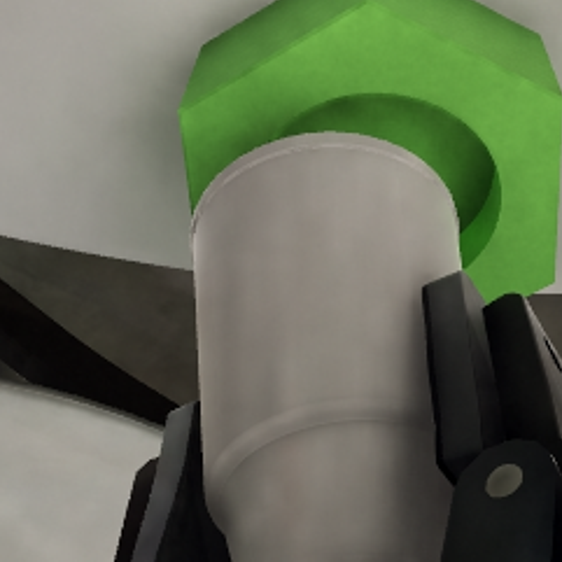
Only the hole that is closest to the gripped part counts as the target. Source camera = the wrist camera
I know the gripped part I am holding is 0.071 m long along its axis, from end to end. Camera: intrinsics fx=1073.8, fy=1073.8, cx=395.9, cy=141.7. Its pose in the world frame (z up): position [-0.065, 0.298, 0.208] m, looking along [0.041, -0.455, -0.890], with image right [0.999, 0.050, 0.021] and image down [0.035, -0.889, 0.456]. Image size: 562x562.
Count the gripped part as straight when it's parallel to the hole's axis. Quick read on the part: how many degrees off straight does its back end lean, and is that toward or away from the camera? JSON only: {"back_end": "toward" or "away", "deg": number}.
{"back_end": "away", "deg": 7}

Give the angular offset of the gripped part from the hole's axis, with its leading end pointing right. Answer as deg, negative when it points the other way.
-5

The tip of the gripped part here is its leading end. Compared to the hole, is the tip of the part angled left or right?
Left.

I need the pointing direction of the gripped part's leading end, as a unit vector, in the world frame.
[-0.09, 0.12, -0.99]

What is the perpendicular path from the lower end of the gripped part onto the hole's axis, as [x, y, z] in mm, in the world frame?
[8.8, -3.3, 0.0]

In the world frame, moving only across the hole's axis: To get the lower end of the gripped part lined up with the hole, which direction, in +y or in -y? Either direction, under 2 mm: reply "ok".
-y

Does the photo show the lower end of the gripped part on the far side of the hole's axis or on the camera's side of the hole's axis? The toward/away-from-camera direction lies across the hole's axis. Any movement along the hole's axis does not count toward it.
Camera's side

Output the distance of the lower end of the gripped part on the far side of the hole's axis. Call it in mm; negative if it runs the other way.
-3.3

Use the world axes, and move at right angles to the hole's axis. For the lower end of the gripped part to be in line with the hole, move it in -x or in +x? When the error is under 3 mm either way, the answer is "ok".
+x
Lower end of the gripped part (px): (325, 235)
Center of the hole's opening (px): (375, 202)
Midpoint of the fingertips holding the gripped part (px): (342, 370)
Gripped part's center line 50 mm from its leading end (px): (342, 470)
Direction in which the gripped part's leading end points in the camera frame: [-0.10, -0.56, 0.82]
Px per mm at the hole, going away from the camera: 4.6
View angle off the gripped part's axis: 39 degrees
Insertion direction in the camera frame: [-0.02, -0.46, 0.89]
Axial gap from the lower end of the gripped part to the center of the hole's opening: 17.7 mm
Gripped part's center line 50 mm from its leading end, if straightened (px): (310, 438)
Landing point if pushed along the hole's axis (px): (329, 185)
